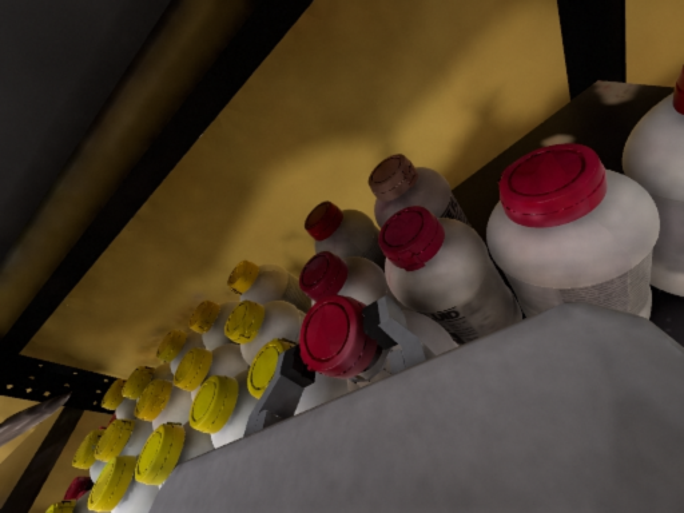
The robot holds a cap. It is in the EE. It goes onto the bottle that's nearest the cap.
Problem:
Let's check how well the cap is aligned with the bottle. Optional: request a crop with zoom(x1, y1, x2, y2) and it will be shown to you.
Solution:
zoom(300, 270, 440, 410)
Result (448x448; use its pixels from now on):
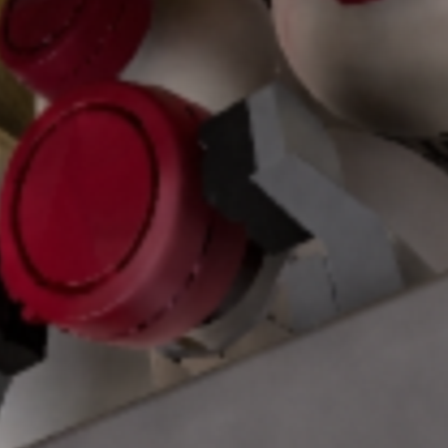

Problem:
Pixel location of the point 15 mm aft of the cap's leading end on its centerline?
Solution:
[88, 201]

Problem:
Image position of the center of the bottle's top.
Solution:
[195, 238]

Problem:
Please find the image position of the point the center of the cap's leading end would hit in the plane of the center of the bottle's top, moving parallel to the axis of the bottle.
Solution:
[166, 232]

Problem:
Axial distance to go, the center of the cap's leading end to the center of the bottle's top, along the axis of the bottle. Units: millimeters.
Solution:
7.2 mm

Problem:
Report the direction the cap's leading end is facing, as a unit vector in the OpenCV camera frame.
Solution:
[0.60, 0.41, 0.68]

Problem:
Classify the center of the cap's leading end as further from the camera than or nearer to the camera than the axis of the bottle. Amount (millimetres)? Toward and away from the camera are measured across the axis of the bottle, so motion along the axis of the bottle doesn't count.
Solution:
Further, 6.8 mm

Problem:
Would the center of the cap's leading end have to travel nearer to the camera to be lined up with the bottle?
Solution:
Yes

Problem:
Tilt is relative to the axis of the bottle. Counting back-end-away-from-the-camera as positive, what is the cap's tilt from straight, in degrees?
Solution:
-7 degrees

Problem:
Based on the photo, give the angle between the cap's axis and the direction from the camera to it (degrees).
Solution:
39°

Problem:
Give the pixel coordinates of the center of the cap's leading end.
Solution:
[142, 219]
